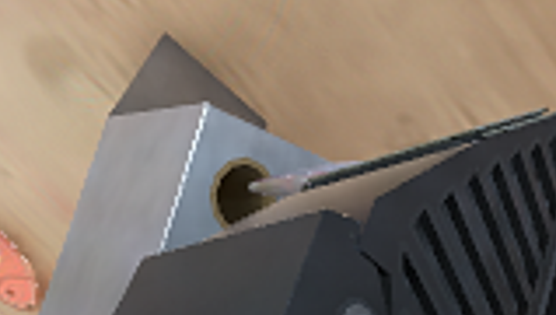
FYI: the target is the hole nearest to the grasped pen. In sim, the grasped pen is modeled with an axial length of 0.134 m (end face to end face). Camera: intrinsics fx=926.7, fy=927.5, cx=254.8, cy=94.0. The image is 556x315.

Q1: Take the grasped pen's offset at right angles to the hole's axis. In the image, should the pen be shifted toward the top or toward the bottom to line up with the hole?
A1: Toward the bottom

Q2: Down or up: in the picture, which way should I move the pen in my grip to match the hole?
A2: down

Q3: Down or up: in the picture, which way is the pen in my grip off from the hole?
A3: up

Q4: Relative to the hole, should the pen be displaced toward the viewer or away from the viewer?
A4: Toward the viewer
